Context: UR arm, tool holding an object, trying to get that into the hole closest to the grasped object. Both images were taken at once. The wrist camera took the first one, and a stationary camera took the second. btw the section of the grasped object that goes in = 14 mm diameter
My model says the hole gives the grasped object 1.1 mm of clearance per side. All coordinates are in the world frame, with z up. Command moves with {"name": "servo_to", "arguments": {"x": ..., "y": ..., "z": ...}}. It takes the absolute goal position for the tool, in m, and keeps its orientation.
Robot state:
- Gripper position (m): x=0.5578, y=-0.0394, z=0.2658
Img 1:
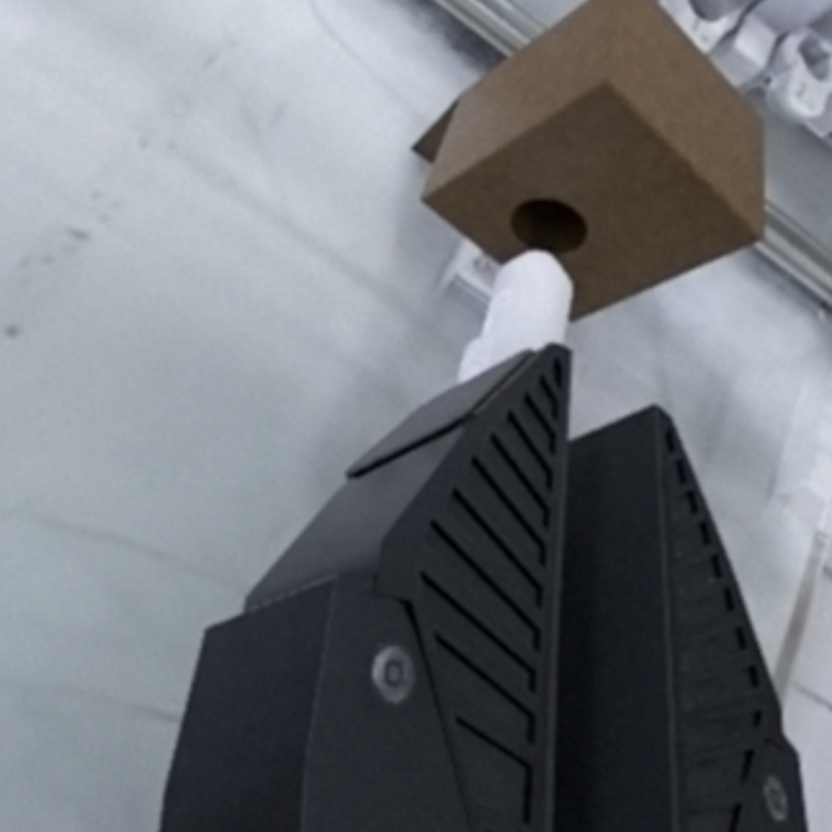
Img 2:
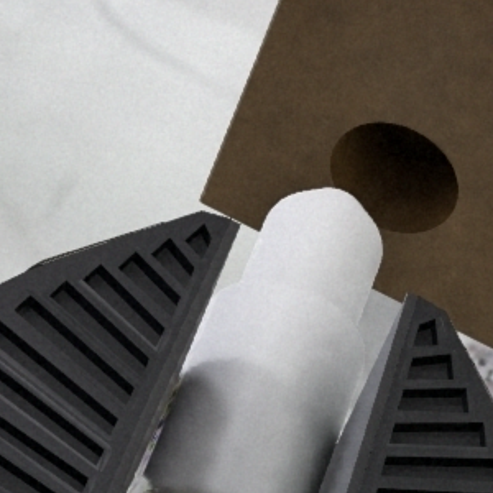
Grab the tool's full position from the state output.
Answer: x=0.5578, y=-0.0394, z=0.2658
